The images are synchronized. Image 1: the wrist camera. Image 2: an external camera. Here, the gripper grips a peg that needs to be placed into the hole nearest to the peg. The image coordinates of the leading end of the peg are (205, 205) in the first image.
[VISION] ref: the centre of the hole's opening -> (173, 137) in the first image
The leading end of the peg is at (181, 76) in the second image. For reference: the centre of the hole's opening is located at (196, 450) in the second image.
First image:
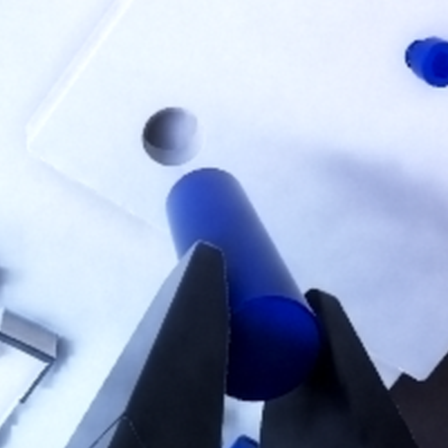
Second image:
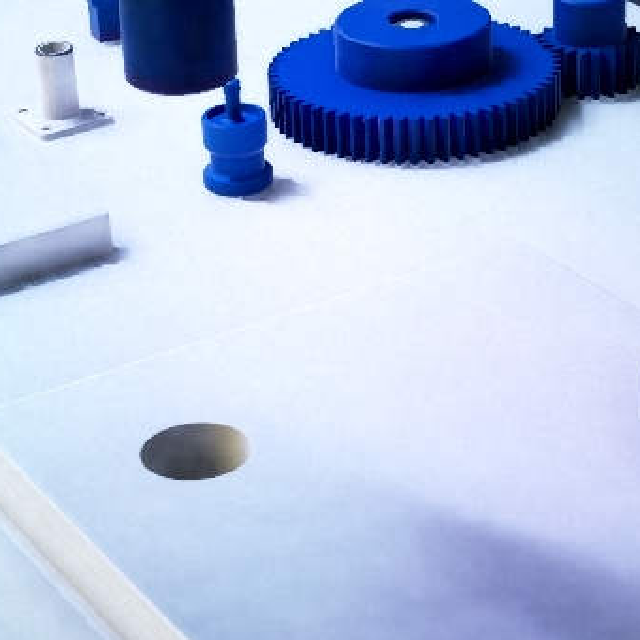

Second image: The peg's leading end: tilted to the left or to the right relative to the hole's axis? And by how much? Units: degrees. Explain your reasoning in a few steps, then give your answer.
Leading end at (181, 76)
10 mm back along its center line: (177, 7)
If it were straight, that would be at (176, 7)
The difference has a component of 1.1 px to the right
At about 7.28 px/mm, that's 1.1 / 7.28 = 0.2 mm
Its rear end leans asin(0.2 / 10) = 1° that way, so its leading end points to the left
Answer: Left, 1°
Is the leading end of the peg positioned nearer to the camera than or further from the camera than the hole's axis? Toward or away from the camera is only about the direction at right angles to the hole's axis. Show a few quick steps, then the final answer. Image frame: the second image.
The second image: leading end at (181, 76), hole at (196, 450)
The first image: leading end at (205, 205), hole at (173, 137)
Let g be the gap along the axis, d the offset away from the second image's camera, and s the offset to the right in the second image
s ≈ 2.6 mm
In the second image it looks 52.2 mm out along the axis: 0.86 g + 0.51 d = 52.2
In the first image it looks 14.5 mm out along the axis: 0.33 g - 0.93 d - 0.18 s = 14.5
Solving: g = 58.0 mm, d = 4.5 mm
Answer: Further
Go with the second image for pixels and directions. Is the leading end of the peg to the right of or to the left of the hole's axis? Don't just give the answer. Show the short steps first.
Leading end at (181, 76), hole at (196, 450)
Gap along the axis ≈ 58.1 mm
Pushed straight in, it lands at (212, 434)
Its miss has a component of 17.3 px to the right
Scale that way ≈ 6.63 px/mm
Offset = 17.3 / 6.63 = 2.6 mm
Answer: Right
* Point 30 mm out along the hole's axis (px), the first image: (187, 177)
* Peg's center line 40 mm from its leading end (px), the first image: (250, 315)
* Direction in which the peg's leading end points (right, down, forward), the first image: [-0.24, -0.27, 0.93]
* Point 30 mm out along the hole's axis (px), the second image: (180, 271)
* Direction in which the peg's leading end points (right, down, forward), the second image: [0.04, 0.87, 0.48]
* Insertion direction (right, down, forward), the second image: [0.05, 0.87, 0.48]
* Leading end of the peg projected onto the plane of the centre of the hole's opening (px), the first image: (174, 119)
